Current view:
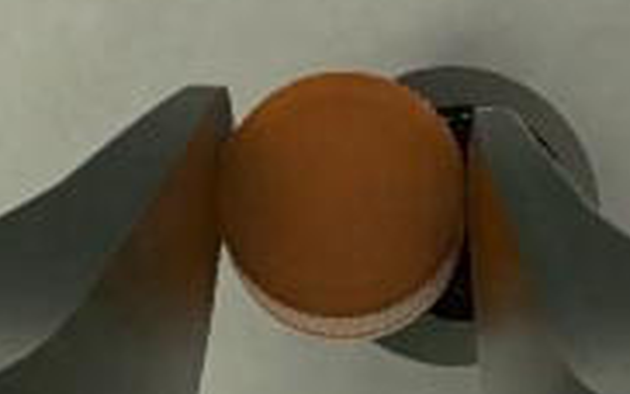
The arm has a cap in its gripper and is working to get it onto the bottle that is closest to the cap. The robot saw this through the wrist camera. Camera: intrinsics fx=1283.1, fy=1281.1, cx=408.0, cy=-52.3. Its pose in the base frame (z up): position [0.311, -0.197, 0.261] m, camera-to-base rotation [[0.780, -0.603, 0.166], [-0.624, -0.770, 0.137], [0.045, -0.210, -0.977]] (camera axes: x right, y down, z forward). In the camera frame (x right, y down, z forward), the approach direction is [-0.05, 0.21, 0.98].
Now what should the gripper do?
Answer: Swing the cap's tail end 12 degrees down in the image, pivoting on its leading end. Shift the cap 16 mm right and 1 mm up in the image. Then guide it straight on.

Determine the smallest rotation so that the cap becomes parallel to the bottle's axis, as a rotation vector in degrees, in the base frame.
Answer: [11, -6, 0]

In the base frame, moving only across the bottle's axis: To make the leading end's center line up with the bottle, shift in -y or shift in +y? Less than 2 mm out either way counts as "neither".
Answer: -y

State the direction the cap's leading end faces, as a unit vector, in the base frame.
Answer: [-0.11, -0.18, -0.98]

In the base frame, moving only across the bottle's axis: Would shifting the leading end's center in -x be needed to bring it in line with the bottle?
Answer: No
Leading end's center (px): (345, 219)
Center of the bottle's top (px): (476, 210)
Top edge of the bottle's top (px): (475, 114)
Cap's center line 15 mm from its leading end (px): (341, 190)
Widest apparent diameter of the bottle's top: 195 px
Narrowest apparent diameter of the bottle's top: 188 px
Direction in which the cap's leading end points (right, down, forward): [-0.01, 0.41, 0.91]
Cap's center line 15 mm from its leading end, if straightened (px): (345, 219)
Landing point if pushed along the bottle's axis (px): (345, 219)
